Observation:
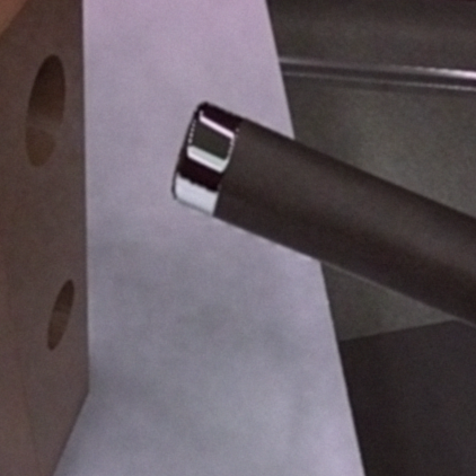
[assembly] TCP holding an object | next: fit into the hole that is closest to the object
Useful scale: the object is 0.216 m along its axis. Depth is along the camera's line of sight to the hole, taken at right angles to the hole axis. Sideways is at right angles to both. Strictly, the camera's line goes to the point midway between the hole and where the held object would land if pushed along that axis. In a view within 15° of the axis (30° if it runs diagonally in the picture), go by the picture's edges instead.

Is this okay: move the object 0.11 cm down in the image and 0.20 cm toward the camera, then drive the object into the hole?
No. That move goes the wrong way. Swing the object's tail end 3° up in the image and 3° toward the camera, pivoting on its leading end. Shift the object 0.11 cm down in the image and 0.20 cm away from the camera. Then guide it straight in.
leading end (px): (183, 149)
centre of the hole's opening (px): (46, 112)
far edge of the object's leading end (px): (187, 151)
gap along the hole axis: 2.74 cm
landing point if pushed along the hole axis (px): (44, 105)
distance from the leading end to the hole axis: 0.23 cm
